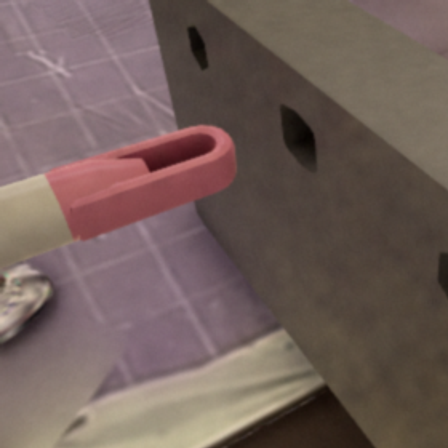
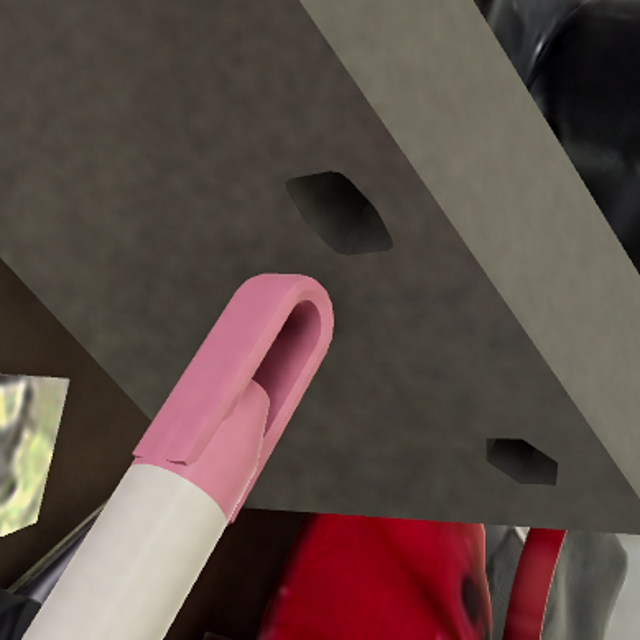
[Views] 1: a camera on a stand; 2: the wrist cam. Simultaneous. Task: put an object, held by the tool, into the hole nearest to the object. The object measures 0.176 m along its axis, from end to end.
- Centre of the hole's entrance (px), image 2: x=339, y=214
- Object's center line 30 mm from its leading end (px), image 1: x=76, y=202
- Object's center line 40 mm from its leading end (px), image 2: x=145, y=550
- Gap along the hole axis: 14.3 mm
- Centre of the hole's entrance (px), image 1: x=298, y=138
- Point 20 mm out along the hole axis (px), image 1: x=208, y=169
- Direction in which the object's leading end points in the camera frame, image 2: [0.45, -0.71, 0.54]

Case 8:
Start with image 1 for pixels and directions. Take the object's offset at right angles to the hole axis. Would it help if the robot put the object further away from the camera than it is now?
Yes

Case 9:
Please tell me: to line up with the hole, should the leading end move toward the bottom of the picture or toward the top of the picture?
Down
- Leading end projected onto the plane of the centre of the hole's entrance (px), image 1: x=296, y=129
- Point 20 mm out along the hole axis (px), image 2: x=273, y=324
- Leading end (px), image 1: x=232, y=149
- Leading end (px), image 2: x=302, y=286
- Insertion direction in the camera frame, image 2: [0.45, -0.70, 0.55]
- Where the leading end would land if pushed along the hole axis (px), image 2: x=348, y=209
